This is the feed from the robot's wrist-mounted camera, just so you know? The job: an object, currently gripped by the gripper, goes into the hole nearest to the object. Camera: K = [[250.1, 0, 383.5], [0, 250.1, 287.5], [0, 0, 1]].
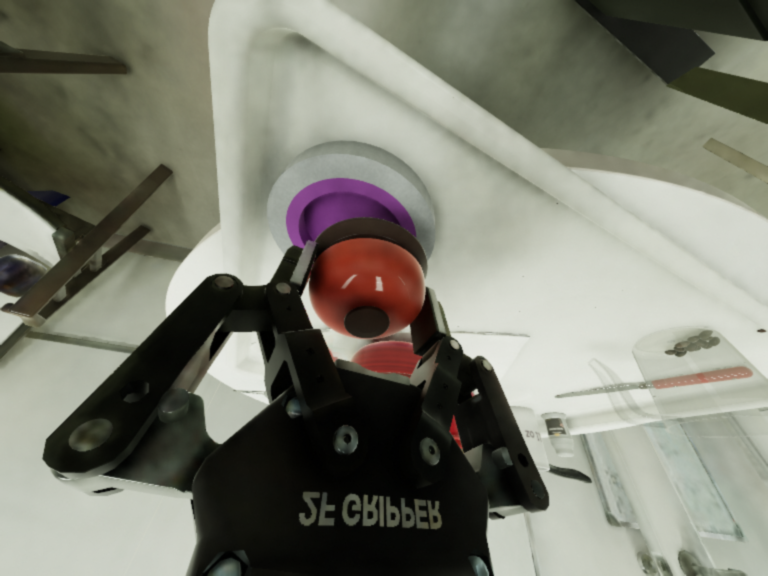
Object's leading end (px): [368, 268]
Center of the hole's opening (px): [351, 240]
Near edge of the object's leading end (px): [381, 216]
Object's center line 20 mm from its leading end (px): [367, 291]
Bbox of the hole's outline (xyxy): [298, 191, 404, 275]
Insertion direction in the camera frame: [0.09, -0.77, 0.63]
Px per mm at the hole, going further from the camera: 1.1
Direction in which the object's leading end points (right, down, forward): [0.00, -0.70, 0.72]
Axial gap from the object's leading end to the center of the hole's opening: 28.1 mm
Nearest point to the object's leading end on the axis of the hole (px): [344, 269]
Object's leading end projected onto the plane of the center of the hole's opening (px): [373, 238]
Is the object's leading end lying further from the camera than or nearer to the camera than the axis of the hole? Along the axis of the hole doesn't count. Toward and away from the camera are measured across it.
Nearer
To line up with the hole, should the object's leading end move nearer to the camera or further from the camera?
Further
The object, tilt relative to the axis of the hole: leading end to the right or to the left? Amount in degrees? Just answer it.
3.2° left
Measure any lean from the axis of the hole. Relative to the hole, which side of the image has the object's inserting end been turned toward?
Left
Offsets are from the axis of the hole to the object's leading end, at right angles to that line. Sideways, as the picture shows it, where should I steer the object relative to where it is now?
Further left
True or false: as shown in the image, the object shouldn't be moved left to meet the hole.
False
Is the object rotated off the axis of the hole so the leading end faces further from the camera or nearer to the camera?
Further
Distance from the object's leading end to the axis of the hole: 16.0 mm
